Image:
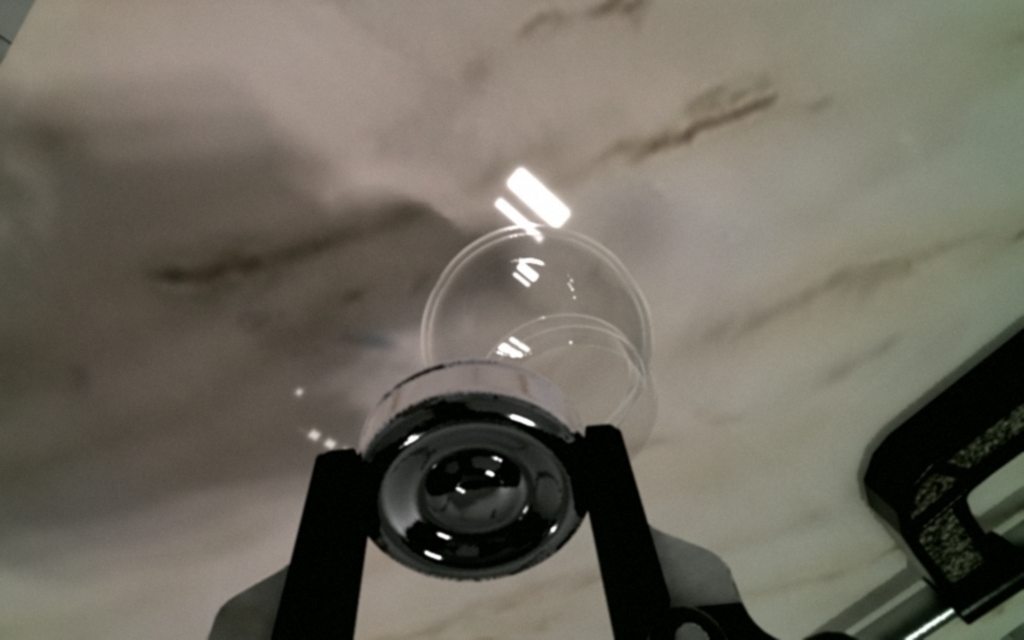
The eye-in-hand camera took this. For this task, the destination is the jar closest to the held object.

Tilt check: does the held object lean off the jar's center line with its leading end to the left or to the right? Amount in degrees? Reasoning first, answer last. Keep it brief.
Leading end at (474, 456)
10 mm back along its center line: (474, 485)
If it were straight, that would be at (478, 485)
The difference has a component of 3.6 px to the left
At about 4.63 px/mm, that's 3.6 / 4.63 = 0.8 mm
Its rear end leans asin(0.8 / 10) = 5° that way, so its leading end points to the right
Final answer: Right, 5°
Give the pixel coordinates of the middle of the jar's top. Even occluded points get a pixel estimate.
(572, 420)
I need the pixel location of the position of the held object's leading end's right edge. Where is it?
(583, 428)
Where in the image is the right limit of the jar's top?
(659, 394)
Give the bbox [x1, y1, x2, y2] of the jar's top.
[481, 339, 659, 492]
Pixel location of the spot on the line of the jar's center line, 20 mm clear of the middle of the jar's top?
(594, 471)
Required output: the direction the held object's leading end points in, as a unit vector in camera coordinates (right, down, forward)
[-0.08, -0.41, 0.91]
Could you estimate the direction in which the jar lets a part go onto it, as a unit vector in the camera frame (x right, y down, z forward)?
[-0.15, -0.40, 0.91]
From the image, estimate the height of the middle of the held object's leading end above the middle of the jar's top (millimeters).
10.1 mm
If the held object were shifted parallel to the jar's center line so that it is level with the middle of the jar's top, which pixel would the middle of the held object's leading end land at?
(470, 430)
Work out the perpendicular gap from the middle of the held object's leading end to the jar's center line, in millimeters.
26.2 mm
